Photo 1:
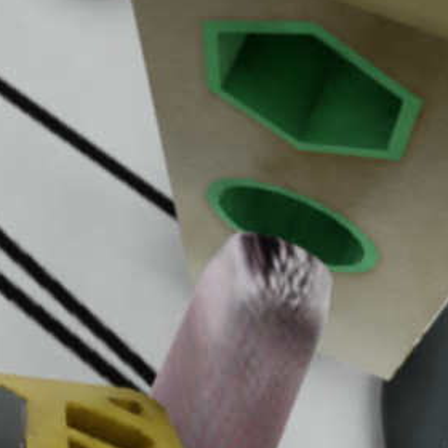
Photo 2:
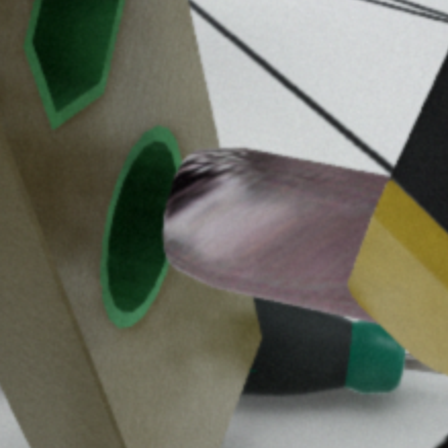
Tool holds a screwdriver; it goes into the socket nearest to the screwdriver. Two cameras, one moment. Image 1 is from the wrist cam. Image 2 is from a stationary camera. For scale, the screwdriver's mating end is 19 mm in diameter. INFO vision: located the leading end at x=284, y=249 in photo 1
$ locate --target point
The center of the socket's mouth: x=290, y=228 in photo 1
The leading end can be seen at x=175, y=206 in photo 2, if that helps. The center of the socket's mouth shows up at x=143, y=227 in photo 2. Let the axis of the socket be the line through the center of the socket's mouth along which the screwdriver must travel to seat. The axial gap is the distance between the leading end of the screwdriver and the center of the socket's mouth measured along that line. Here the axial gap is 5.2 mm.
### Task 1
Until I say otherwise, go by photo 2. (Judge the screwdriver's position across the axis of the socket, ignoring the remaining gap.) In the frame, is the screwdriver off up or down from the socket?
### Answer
up

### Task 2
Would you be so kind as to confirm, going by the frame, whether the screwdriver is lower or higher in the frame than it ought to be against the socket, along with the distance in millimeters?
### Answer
Higher, 4 mm

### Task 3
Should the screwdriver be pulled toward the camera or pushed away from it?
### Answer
pushed

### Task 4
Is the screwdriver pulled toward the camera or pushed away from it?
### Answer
pulled

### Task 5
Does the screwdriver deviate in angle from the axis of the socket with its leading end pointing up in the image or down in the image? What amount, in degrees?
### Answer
0°
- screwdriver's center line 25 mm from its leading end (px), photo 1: x=217, y=409
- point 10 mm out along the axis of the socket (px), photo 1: x=264, y=285
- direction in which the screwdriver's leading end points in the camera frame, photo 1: [0.38, -0.88, 0.29]
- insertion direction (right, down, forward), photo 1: [0.39, -0.86, 0.32]
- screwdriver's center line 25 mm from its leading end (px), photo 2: x=354, y=243
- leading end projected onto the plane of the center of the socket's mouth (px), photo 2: x=139, y=199
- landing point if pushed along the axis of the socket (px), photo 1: x=297, y=218
